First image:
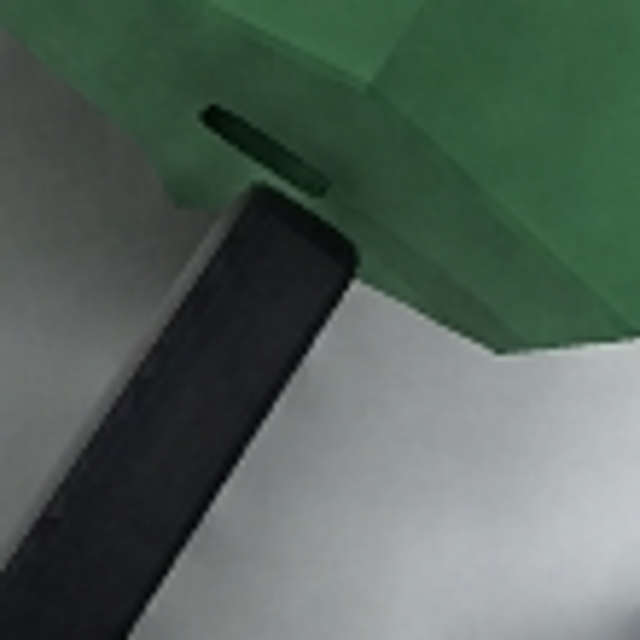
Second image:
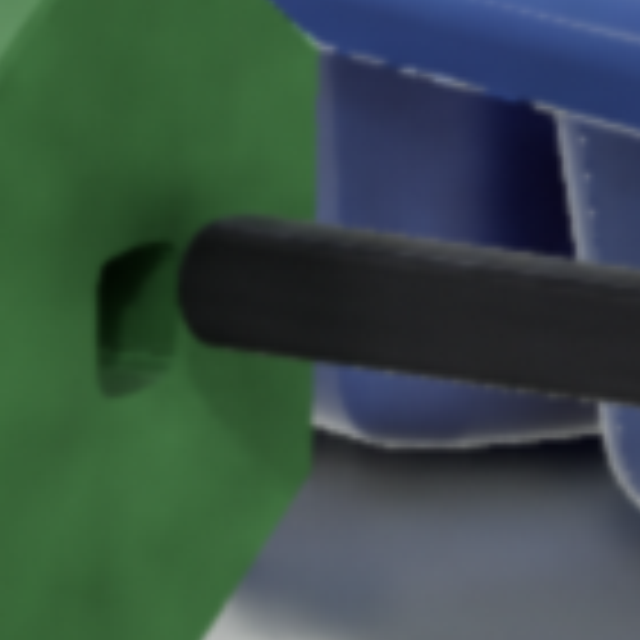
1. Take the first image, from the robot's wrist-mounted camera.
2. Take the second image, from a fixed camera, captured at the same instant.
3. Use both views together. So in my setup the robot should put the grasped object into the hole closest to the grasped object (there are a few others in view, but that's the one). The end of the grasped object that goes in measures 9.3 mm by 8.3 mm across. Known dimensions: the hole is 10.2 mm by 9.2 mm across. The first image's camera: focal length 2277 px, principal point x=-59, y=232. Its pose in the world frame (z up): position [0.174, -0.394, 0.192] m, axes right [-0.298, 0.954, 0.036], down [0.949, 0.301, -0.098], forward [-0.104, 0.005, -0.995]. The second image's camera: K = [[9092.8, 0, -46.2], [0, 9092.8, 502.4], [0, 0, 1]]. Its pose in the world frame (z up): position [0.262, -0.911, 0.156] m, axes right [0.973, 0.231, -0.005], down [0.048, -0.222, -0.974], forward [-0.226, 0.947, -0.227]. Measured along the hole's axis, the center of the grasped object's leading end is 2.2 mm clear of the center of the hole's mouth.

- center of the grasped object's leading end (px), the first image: x=309, y=211
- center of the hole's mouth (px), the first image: x=266, y=152
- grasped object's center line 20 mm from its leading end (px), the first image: x=145, y=462
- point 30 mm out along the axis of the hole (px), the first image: x=21, y=523
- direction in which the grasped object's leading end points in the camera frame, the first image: [0.55, -0.83, 0.06]
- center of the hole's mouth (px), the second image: x=136, y=319
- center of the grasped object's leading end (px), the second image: x=201, y=275
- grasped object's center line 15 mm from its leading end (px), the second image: x=418, y=308
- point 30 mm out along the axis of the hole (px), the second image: x=574, y=368
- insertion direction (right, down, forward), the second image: [-0.87, -0.11, 0.48]
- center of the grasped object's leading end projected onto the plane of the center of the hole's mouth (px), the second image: x=171, y=271
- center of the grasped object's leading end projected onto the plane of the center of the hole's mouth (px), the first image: x=327, y=184

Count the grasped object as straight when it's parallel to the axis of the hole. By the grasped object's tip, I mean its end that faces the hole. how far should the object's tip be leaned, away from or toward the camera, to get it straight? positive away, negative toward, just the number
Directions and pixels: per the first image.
+2°

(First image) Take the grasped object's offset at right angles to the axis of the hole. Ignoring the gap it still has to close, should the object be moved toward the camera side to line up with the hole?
No

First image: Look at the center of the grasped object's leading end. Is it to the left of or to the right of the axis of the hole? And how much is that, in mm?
5 mm right

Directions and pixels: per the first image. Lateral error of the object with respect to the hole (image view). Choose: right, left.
Right
